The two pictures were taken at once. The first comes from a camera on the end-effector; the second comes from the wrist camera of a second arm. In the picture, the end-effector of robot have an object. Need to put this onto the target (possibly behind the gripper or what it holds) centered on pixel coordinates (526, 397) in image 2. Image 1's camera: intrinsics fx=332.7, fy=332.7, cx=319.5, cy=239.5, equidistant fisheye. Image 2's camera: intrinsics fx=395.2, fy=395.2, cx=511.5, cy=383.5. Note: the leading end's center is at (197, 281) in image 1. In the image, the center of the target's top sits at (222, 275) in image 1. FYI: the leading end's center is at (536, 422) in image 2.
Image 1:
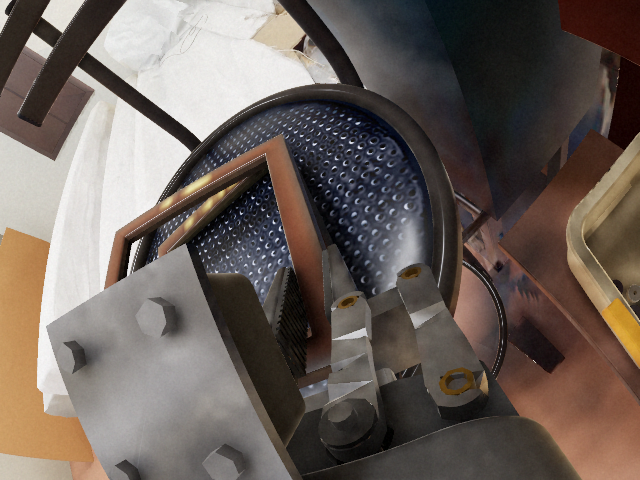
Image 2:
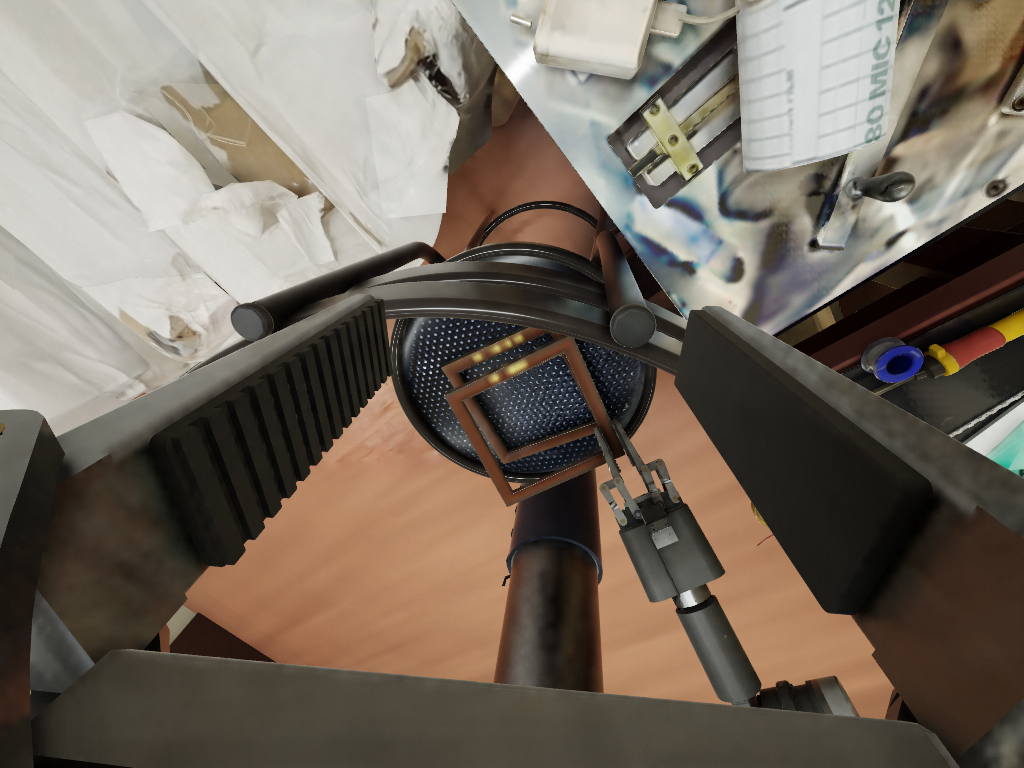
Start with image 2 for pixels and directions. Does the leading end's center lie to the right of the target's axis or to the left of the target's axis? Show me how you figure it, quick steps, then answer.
Leading end at (536, 422), target at (526, 397)
Gap along the axis ≈ 34.7 mm
Pushed straight on, it lands at (538, 408)
Its miss has a component of 13.6 px to the right
Scale that way ≈ 0.72 px/mm
Offset = 13.6 / 0.72 = 18.9 mm
Final answer: right
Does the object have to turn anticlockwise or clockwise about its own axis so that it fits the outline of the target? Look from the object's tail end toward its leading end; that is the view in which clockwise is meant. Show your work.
Across its leading end, its midline runs from (477, 449) to (597, 393)
Matched to the target, that would run from (478, 450) to (596, 392)
So it's rolled about 2° clockwise
Final answer: anticlockwise
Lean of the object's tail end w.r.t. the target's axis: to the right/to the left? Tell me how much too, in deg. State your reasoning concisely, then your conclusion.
Leading end at (536, 422)
10 mm back along its center line: (537, 424)
If it were straight, that would be at (536, 426)
The difference has a component of 1.1 px to the right
At about 0.77 px/mm, that's 1.1 / 0.77 = 1.4 mm
Its tail end leans asin(1.4 / 10) = 8° that way, so its leading end points to the left
Final answer: right, 8°
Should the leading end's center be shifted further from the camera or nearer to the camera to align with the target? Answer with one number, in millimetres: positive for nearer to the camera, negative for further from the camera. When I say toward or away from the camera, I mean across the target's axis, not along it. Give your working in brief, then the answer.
Image 2: leading end at (536, 422), target at (526, 397)
Image 1: leading end at (197, 281), target at (222, 275)
Let g be the gap along the axis, d the offset away from image 2's camera, and s the offset to the right in image 2
s ≈ 18.9 mm
In image 2 it looks 28.6 mm out along the axis: 0.5 g + 0.86 d - 0.03 s = 28.6
In image 1 it looks 14.6 mm out along the axis: 0.79 g - 0.1 d - 0.6 s = 14.6
Solving: g = 34.6 mm, d = 13.8 mm
Final answer: 13.8
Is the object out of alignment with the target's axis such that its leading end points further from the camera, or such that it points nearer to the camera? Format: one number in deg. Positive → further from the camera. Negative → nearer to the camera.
13
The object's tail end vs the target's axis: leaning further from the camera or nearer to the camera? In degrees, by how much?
nearer, 13°
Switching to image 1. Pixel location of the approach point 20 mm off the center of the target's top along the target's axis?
(203, 267)
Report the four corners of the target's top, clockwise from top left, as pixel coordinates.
(157, 247), (278, 135), (363, 328), (176, 421)
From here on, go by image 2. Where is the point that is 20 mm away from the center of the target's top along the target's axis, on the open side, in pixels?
(525, 405)
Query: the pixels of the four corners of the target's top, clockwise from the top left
(440, 367), (556, 314), (612, 427), (502, 464)
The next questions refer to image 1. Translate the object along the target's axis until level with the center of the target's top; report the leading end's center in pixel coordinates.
(234, 294)
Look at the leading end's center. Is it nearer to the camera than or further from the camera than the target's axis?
nearer
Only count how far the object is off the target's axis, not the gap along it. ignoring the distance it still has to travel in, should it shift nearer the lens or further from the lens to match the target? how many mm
further from the lens, 20.7 mm
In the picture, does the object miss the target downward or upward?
It misses downward in the picture.
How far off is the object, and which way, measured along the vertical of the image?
10.6 mm toward the bottom
